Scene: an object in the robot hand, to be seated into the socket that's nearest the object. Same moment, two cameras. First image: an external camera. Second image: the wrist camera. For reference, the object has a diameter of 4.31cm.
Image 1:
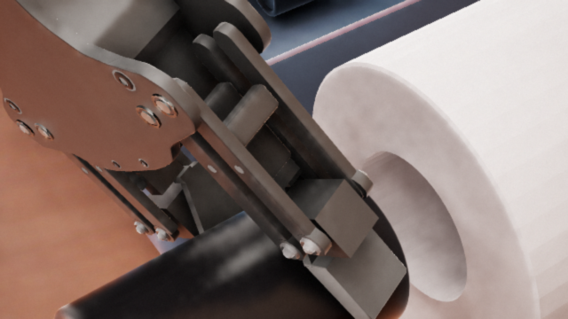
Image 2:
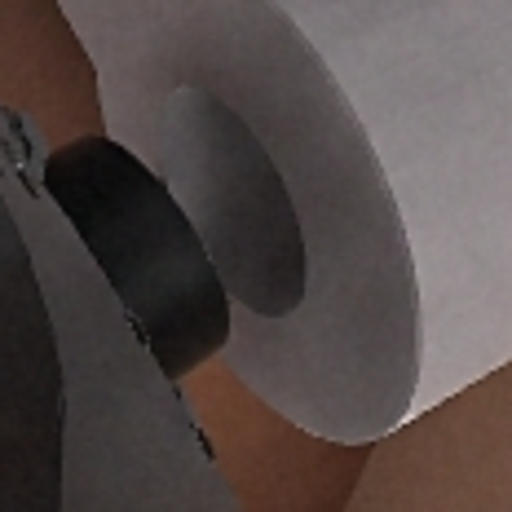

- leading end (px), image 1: (352, 246)
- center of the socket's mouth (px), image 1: (411, 227)
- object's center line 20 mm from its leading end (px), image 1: (291, 281)
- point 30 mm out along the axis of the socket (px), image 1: (317, 279)
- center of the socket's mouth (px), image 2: (226, 205)
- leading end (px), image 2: (146, 243)
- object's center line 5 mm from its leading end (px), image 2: (123, 259)
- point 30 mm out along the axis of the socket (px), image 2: (77, 276)
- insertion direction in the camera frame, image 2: [0.87, -0.41, 0.29]
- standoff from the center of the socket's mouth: 18 mm
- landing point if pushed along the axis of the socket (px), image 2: (233, 202)
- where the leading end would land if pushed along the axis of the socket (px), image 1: (406, 217)
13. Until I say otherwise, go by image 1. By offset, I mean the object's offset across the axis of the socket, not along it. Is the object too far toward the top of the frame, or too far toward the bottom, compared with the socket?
Too far toward the top
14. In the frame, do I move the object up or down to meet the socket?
down
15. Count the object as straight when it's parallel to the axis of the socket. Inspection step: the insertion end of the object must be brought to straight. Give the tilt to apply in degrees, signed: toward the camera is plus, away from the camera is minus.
7.4°
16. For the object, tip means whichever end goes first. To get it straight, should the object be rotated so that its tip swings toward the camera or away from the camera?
Toward the camera
